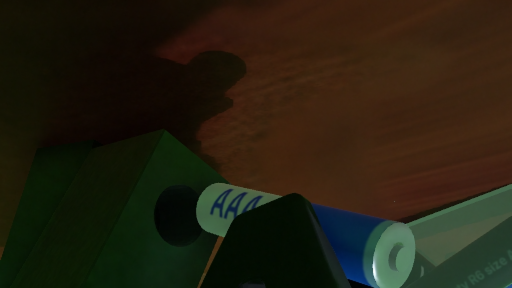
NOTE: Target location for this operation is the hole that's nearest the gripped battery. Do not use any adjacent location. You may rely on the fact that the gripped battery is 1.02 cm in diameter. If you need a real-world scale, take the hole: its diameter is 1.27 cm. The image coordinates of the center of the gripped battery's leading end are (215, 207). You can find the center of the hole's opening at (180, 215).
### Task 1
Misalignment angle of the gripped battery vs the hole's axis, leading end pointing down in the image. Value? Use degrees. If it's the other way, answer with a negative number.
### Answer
-13

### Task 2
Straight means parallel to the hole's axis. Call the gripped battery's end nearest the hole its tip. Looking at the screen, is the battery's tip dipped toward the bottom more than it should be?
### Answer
No

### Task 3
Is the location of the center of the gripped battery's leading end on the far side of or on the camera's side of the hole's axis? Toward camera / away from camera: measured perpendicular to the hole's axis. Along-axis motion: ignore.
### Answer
Far side

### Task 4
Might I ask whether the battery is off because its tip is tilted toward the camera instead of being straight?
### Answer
No

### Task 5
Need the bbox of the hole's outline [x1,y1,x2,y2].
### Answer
[154, 184, 204, 247]

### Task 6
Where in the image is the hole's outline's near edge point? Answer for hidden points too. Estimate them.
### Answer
(154, 218)

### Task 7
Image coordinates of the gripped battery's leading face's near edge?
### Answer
(194, 209)

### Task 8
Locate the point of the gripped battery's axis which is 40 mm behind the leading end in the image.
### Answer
(373, 251)

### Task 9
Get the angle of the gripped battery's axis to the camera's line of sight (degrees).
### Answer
38 deg

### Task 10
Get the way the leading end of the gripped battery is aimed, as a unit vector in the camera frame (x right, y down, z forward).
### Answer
[-0.65, -0.08, 0.76]

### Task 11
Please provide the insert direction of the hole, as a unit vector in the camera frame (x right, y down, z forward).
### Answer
[-0.69, 0.14, 0.71]

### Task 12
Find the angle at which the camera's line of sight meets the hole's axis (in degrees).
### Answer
36 deg

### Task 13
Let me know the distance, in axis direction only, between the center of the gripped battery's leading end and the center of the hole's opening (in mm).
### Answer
6 mm

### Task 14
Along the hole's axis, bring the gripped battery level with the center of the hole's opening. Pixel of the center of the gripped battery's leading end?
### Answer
(198, 209)

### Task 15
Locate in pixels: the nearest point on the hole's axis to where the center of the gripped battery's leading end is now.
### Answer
(197, 213)

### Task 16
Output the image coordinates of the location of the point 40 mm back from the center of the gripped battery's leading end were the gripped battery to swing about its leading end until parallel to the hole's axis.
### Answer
(381, 190)
